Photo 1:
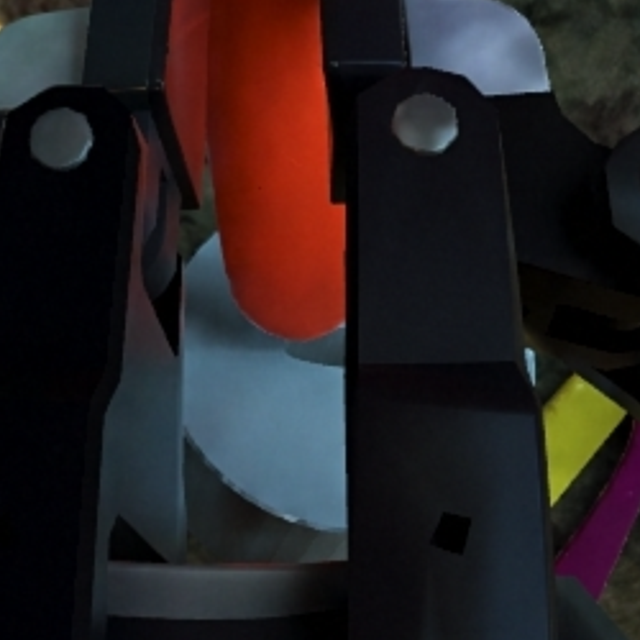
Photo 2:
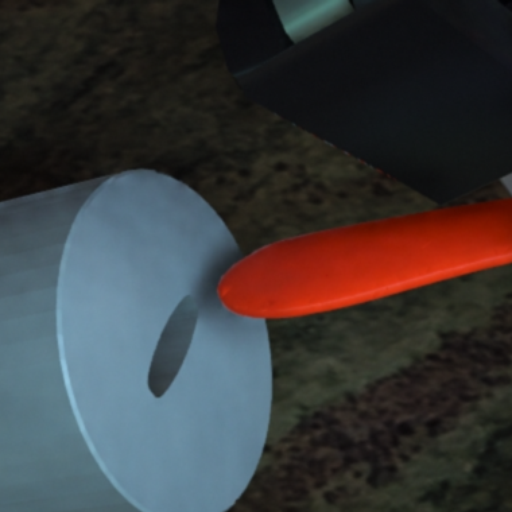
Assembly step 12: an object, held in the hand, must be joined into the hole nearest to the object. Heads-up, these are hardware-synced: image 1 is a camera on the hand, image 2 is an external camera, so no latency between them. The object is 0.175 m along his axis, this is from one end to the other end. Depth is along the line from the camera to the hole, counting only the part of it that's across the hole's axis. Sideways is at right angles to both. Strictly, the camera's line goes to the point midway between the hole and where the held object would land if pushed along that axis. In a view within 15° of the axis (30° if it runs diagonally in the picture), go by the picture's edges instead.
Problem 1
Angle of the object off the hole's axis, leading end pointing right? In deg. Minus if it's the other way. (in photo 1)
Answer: 17
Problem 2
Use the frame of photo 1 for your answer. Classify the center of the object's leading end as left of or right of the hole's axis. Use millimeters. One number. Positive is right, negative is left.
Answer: -8.1
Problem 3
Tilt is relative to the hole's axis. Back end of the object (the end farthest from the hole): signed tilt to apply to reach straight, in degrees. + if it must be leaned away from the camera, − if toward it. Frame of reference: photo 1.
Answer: -5°
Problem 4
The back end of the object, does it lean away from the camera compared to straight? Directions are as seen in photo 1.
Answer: Yes
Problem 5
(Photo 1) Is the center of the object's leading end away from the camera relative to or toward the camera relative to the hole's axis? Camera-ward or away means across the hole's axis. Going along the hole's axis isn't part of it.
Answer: Toward
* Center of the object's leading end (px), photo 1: [303, 337]
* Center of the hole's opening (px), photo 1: [354, 347]
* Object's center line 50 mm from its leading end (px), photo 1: [269, 79]
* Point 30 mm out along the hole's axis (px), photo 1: [400, 248]
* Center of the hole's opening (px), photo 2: [173, 345]
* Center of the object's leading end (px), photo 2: [217, 290]
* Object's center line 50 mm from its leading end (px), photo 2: [498, 233]
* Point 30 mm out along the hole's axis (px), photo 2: [318, 318]
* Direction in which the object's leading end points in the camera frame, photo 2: [-0.93, 0.19, 0.32]
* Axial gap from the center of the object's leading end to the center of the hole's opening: 7.2 mm
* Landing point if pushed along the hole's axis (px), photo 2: [184, 297]
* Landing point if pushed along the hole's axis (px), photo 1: [295, 358]
